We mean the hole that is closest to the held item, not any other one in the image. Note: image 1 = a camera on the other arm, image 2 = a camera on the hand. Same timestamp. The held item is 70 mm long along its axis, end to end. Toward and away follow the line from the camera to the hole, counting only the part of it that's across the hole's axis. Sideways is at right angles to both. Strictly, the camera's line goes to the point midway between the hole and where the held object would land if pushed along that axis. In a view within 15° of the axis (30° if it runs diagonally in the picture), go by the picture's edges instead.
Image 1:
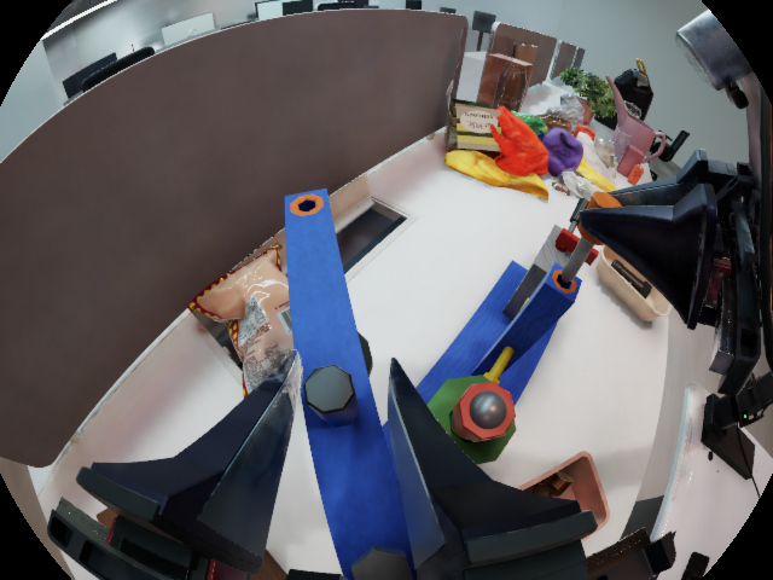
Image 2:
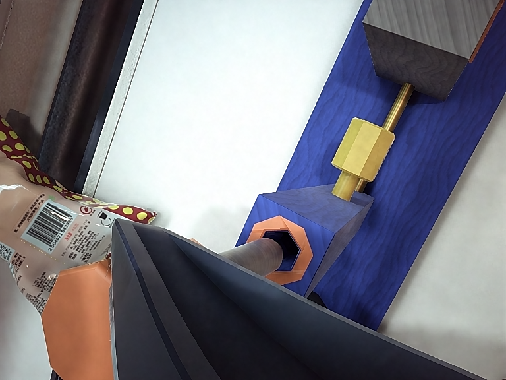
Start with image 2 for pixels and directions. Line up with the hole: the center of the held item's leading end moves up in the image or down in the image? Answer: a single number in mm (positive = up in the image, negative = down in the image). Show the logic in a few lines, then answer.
Leading end at (272, 252), hole at (277, 251)
Gap along the axis ≈ 2.3 mm
Pushed straight in, it lands at (275, 250)
Its miss has a component of 1.4 px up in the image
Scale that way ≈ 3.36 px/mm
Offset = 1.4 / 3.36 = 0.4 mm
Final answer: -0.4

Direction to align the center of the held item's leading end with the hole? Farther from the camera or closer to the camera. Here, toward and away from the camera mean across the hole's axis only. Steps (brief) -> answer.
Image 2: leading end at (272, 252), hole at (277, 251)
Image 1: leading end at (565, 279), hole at (564, 281)
Let g be the gap along the axis, d the offset away from image 2's camera, and s the offset downward in image 2
s ≈ -0.4 mm
In image 2 it looks 1.4 mm out along the axis: 0.33 g + 0.94 d = 1.4
In image 1 it looks 1.4 mm out along the axis: 0.77 g - 0.59 d - 0.24 s = 1.4
Solving: g = 2.2 mm, d = 0.7 mm
Final answer: Closer

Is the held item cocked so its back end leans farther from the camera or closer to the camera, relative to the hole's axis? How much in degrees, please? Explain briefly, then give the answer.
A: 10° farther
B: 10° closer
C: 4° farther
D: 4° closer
If it were straight, the held item would be seen about 20° from end-on
It's seen about 24° from end-on
Its back end leans 24 - 20 = 4° farther from the camera, so its leading end points closer to the camera
Final answer: C

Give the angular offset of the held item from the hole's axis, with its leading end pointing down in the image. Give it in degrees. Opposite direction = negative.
+3
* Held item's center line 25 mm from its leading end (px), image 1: (579, 255)
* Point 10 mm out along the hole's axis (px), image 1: (571, 272)
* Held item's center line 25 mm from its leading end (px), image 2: (233, 270)
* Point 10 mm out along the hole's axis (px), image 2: (267, 257)
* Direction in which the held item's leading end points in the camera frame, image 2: [0.42, -0.03, 0.91]
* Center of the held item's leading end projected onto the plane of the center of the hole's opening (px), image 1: (563, 281)
